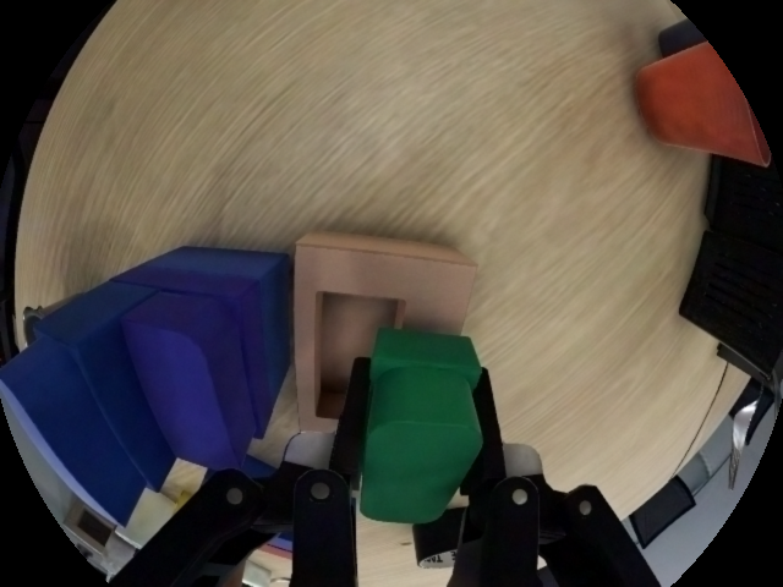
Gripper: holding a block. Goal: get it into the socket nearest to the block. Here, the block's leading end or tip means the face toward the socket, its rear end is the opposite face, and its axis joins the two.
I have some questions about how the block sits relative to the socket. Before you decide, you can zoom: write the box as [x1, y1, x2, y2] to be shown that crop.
[260, 160, 630, 530]
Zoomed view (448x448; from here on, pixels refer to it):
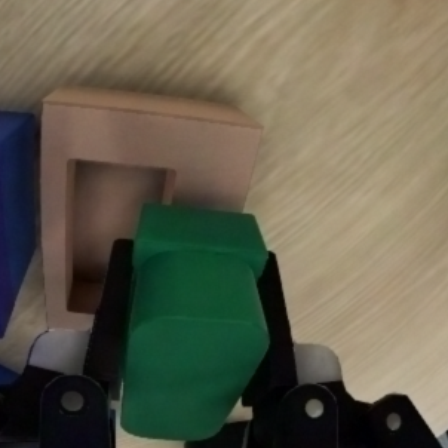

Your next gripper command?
Tilt the block's rear end 7° right, pivoting on its leading end. Move the block 21.8 mm left and 8.0 mm toward the camera. Then guide it straight in.

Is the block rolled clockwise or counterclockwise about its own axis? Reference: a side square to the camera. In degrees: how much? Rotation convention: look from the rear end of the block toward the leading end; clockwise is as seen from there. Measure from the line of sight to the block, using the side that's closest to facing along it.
clockwise, 9°

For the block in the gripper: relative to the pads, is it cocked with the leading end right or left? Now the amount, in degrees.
0°

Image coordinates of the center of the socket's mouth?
[113, 251]

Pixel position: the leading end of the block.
[183, 292]

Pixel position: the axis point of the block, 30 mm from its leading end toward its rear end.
[183, 369]

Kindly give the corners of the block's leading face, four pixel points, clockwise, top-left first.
[142, 200], [255, 213], [211, 352], [128, 344]

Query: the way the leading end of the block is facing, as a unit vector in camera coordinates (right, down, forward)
[0.05, -0.36, 0.93]

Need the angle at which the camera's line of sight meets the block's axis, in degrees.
43°

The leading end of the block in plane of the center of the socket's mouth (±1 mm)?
no

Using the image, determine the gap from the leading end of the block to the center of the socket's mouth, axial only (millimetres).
13.7 mm

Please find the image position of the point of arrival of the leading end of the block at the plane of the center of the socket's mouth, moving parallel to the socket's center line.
[178, 265]

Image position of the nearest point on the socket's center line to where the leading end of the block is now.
[111, 277]
